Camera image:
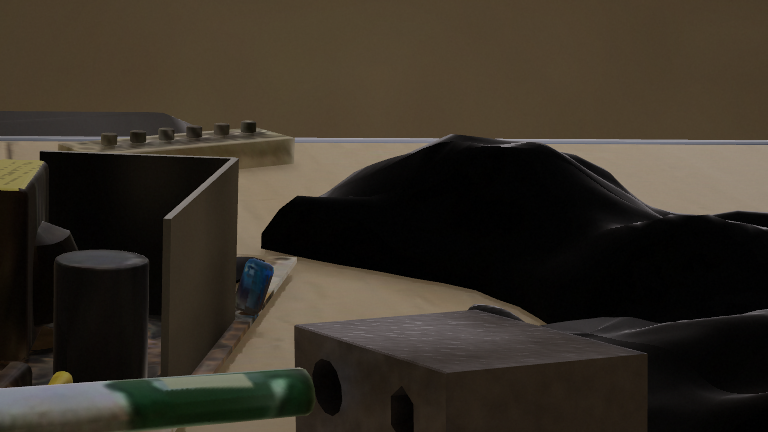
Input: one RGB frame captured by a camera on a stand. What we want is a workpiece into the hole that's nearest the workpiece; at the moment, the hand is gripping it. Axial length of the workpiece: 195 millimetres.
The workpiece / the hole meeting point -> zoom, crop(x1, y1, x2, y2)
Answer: crop(110, 92, 450, 432)
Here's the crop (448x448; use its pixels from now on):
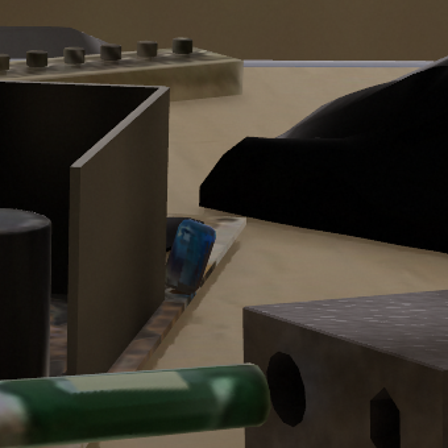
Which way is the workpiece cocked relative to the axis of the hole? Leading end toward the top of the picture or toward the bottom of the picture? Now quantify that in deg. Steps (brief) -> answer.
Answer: Leading end at (255, 394)
30 mm back along its center line: (66, 410)
If it were straight, that would be at (63, 413)
The difference has a component of 2.2 px toward the top of the picture
At about 7.04 px/mm, that's 2.2 / 7.04 = 0.3 mm
Its tail end leans asin(0.3 / 30) = 1° that way, so its leading end points toward the bottom of the picture
Answer: 1° down
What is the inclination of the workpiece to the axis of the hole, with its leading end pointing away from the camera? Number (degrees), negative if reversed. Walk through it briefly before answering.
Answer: If it were straight, the workpiece would be seen about 66° from end-on
It's seen about 64° from end-on
Its tail end leans 66 - 64 = 2° nearer to the camera, so its leading end points further from the camera
Answer: 2
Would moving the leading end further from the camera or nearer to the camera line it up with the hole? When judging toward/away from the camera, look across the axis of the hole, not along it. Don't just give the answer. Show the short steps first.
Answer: Leading end at (255, 394), hole at (286, 389)
Gap along the axis ≈ 5.9 mm
Pushed straight in, it lands at (292, 390)
Its miss has a component of 6.3 px nearer to the camera
Scale that way ≈ 2.79 px/mm
Offset = 6.3 / 2.79 = 2.3 mm
Answer: Further
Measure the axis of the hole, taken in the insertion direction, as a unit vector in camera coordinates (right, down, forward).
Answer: [0.90, -0.05, 0.44]
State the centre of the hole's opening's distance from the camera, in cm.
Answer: 44.7 cm
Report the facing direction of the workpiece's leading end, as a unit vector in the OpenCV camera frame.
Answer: [0.88, -0.04, 0.47]
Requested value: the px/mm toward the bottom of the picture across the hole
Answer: 6.8
